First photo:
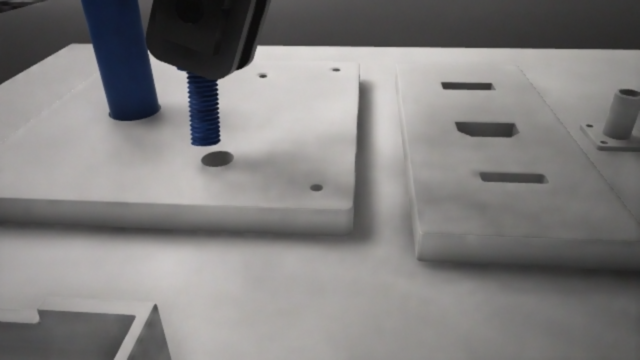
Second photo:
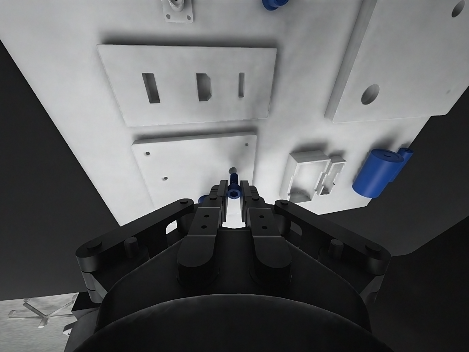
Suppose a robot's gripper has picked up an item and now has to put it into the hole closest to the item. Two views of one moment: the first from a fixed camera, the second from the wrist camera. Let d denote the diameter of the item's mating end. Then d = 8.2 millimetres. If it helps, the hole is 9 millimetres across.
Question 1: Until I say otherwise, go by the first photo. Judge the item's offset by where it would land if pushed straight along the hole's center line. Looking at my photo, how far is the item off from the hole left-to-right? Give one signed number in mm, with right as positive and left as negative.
-2.6 mm
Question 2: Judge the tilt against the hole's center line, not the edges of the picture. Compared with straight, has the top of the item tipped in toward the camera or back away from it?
It has tipped 12 degrees back away from the camera.
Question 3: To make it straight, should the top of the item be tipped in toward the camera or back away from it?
It should be tipped 12 degrees in toward the camera.
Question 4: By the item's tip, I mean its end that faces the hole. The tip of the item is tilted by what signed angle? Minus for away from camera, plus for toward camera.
+12°
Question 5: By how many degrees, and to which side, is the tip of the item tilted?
5° to the left
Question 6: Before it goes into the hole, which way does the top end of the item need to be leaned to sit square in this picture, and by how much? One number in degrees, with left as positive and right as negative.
5°
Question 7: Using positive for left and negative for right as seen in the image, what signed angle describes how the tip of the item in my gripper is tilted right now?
5°
